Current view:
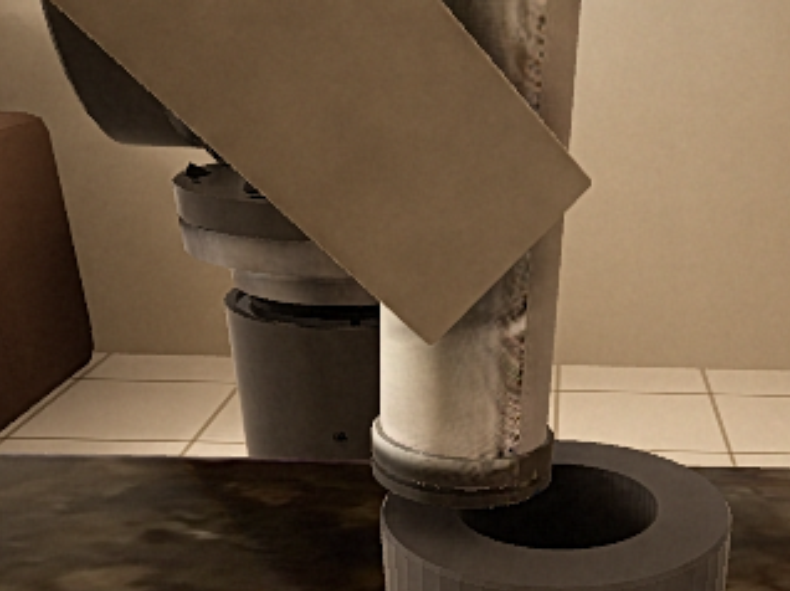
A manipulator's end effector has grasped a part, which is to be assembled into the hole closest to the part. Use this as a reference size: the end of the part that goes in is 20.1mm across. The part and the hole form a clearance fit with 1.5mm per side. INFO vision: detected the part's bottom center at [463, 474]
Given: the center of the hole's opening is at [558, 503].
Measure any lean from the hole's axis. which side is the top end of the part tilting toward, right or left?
right
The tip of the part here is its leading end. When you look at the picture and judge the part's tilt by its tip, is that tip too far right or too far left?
The tip is too far left.
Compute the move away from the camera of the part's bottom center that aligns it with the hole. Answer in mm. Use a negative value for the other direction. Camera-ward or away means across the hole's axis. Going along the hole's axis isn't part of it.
-2.7
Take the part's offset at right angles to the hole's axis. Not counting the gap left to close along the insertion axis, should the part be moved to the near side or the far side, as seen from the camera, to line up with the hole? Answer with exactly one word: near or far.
near
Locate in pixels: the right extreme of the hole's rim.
[659, 502]
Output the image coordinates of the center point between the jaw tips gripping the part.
[463, 206]
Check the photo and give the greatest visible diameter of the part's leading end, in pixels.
178 px
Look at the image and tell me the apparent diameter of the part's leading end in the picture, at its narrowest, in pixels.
68 px
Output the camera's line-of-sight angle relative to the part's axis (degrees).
67°
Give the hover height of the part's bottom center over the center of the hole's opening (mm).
2.4 mm
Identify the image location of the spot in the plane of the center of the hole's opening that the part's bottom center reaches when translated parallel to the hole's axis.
[464, 494]
